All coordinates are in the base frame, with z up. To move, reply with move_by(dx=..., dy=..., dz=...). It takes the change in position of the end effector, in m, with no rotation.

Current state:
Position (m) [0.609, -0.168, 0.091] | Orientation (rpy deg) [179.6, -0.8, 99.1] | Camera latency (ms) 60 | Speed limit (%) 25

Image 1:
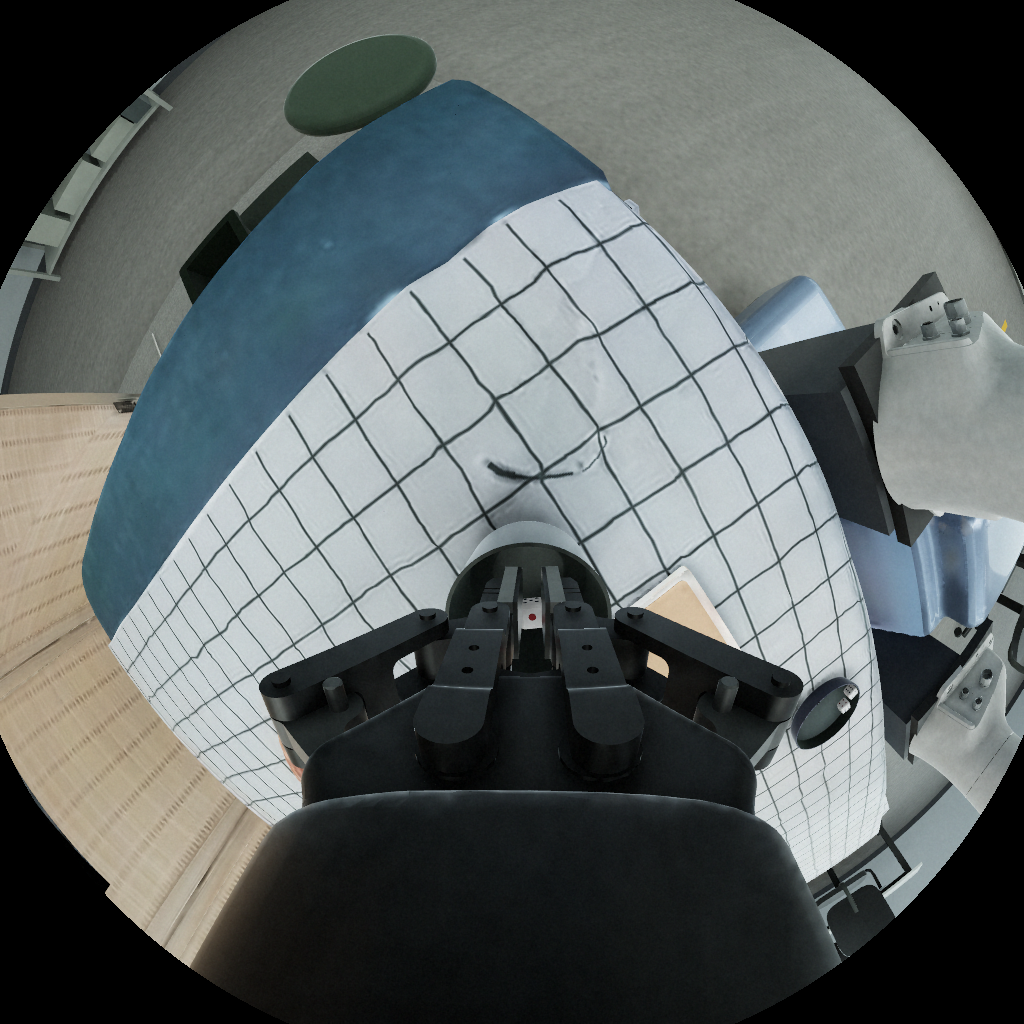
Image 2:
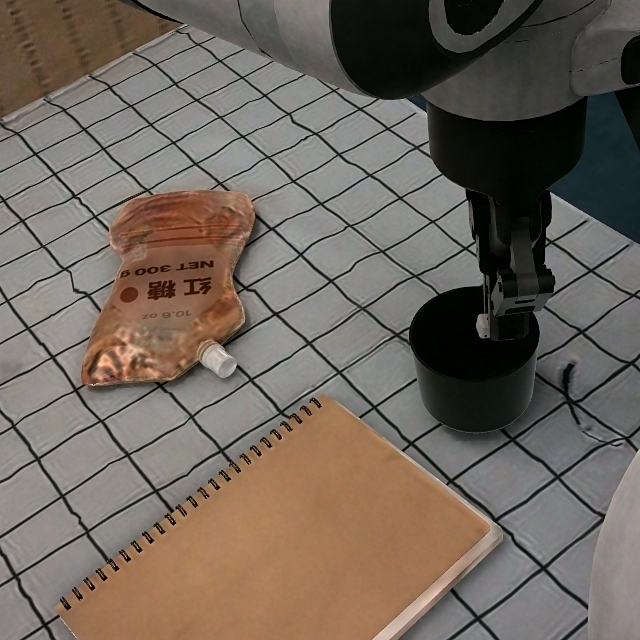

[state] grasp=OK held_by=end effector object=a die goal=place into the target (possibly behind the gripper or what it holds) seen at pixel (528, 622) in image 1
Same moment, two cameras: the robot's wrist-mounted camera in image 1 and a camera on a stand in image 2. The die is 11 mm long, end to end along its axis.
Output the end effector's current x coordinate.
0.609 m

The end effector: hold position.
move_by(dx=0.000, dy=0.000, dz=0.000)

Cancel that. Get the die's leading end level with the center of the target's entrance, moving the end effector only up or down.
move_by(dx=0.000, dy=0.000, dz=-0.001)

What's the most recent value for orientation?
[179.6, -0.8, 99.1]
